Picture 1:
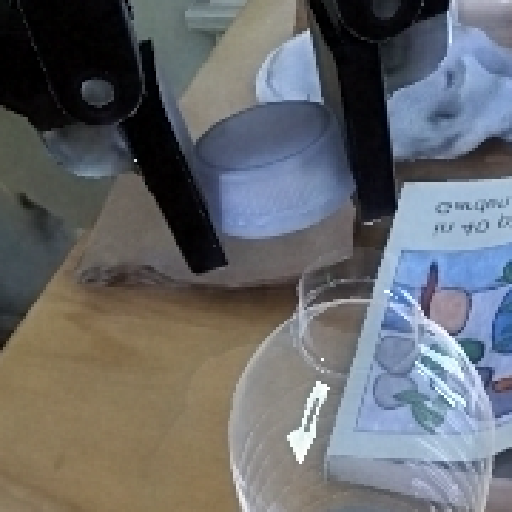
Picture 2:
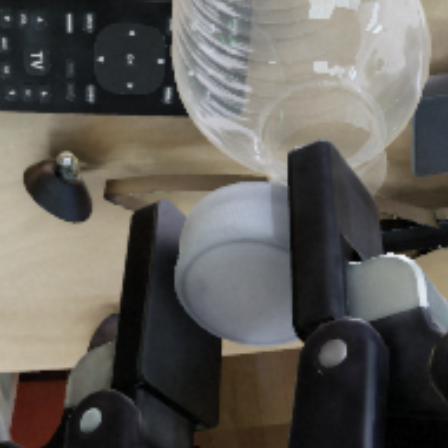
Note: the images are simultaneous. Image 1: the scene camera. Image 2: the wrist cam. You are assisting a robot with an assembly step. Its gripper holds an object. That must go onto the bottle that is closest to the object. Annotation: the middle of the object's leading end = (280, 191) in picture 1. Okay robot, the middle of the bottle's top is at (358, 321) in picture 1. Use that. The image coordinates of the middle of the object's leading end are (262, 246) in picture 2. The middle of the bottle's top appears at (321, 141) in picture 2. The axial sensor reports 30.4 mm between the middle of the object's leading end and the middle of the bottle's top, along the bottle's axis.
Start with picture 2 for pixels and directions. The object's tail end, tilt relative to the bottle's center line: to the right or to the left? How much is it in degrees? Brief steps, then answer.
Leading end at (262, 246)
10 mm back along its center line: (255, 285)
If it were straight, that would be at (266, 287)
The difference has a component of 11.2 px to the left
At about 6.02 px/mm, that's 11.2 / 6.02 = 1.9 mm
Its tail end leans asin(1.9 / 10) = 11° that way, so its leading end points to the right
Answer: left, 11°

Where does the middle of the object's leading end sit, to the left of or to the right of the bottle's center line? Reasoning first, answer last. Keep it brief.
Leading end at (262, 246), bottle at (321, 141)
Gap along the axis ≈ 30.4 mm
Pushed straight on, it lands at (251, 143)
Its miss has a component of 69.5 px to the left
Scale that way ≈ 4.93 px/mm
Offset = 69.5 / 4.93 = 14.1 mm
Answer: left

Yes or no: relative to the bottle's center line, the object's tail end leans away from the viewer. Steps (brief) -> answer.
Leading end at (262, 246)
10 mm back along its center line: (255, 285)
If it were straight, that would be at (266, 287)
The difference has a component of 3.0 px toward the viewer
At about 4.19 px/mm, that's 3.0 / 4.19 = 0.7 mm
Its tail end leans asin(0.7 / 10) = 4° that way, so its leading end points away from the viewer
Answer: no

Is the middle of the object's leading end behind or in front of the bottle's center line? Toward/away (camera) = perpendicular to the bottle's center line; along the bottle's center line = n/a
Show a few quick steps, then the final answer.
Picture 2: leading end at (262, 246), bottle at (321, 141)
Picture 1: leading end at (280, 191), bottle at (358, 321)
Let g be the gap along the axis, d the offset away from picture 2's camera, and s the offset to the right in picture 2
s ≈ -14.1 mm
In picture 2 it looks 15.7 mm out along the axis: 0.6 g + 0.8 d + 0.05 s = 15.7
In picture 1 it looks 23.4 mm out along the axis: 0.67 g - 0.73 d - 0.08 s = 23.4
Solving: g = 30.6 mm, d = -2.4 mm
Answer: in front
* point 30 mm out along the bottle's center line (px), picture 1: (357, 205)
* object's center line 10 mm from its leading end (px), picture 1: (266, 143)
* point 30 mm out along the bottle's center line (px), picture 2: (342, 241)
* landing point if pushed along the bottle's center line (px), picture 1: (292, 308)
